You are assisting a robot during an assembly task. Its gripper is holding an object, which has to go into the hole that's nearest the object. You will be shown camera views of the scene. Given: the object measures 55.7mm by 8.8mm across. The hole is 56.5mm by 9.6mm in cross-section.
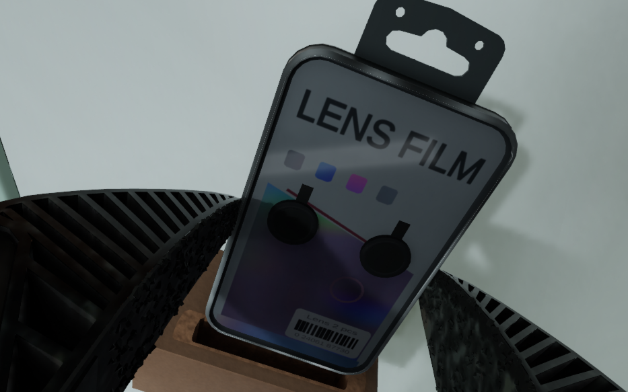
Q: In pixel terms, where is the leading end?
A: [283, 345]

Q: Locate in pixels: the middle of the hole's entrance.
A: [272, 352]

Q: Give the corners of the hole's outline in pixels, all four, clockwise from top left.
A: [200, 316], [349, 364], [347, 391], [189, 340]

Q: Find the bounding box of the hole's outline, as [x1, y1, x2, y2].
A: [189, 316, 349, 391]

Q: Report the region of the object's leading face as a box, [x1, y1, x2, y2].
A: [214, 314, 350, 375]

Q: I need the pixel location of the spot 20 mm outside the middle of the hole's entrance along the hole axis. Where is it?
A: [286, 321]

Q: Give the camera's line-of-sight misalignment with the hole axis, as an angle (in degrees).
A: 29

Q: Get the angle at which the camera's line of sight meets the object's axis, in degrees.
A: 40

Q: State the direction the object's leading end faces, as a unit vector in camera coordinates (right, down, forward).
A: [-0.35, 0.82, 0.45]

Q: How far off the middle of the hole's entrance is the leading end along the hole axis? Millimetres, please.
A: 11.3 mm

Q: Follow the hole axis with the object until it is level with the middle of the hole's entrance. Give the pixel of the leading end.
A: [275, 361]

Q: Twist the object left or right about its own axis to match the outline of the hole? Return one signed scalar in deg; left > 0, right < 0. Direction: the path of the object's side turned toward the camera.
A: 1

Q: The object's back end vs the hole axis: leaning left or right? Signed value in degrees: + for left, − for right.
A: -1

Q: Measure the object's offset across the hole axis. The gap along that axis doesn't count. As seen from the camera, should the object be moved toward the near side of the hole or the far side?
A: far

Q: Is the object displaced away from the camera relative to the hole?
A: No

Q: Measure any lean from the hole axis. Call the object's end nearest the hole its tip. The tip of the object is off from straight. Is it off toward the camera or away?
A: toward

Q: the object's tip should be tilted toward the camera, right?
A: no
